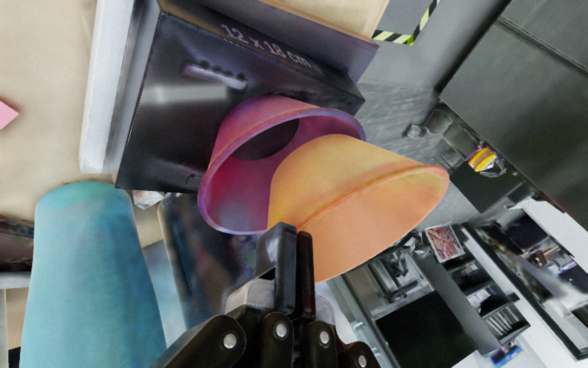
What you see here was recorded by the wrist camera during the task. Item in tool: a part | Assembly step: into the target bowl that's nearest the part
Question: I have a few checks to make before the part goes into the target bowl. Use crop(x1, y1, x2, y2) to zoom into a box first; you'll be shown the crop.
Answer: crop(80, 0, 430, 350)
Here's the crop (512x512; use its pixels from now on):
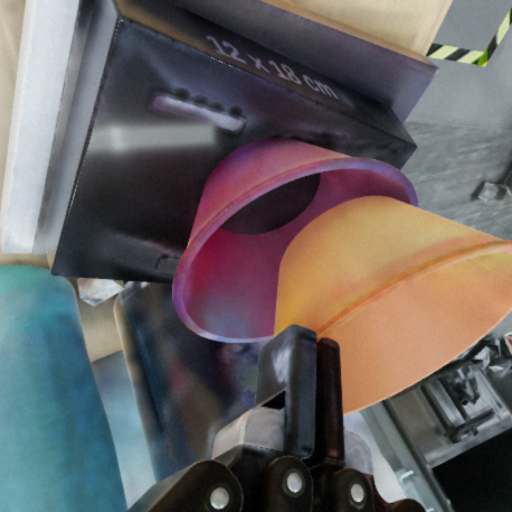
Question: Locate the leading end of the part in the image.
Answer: (342,245)
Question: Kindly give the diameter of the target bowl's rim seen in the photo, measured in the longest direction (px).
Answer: 247 px
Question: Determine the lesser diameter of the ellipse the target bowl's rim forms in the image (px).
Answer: 137 px
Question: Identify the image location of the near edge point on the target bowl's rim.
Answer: (257,197)
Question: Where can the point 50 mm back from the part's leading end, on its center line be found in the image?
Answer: (398,335)
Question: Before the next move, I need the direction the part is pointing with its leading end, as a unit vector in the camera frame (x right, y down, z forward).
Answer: [-0.42, -0.75, 0.51]
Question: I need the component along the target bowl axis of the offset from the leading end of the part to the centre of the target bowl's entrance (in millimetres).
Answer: 1.1 mm
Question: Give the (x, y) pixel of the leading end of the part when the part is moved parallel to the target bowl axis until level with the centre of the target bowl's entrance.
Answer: (341,243)
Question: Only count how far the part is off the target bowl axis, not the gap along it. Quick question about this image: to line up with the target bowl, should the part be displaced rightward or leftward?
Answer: It should be displaced leftward.
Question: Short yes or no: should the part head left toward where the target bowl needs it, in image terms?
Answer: Yes
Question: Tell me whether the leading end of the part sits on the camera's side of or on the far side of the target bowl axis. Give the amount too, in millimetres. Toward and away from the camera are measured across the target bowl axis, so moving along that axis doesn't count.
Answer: Camera's side, 1.1 mm
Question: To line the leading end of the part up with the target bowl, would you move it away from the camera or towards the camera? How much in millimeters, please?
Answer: Away, 1.1 mm
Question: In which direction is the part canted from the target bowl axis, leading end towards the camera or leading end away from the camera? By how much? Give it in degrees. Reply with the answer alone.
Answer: Towards, 1°
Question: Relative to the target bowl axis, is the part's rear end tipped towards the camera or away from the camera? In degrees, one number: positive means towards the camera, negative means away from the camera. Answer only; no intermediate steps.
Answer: -1
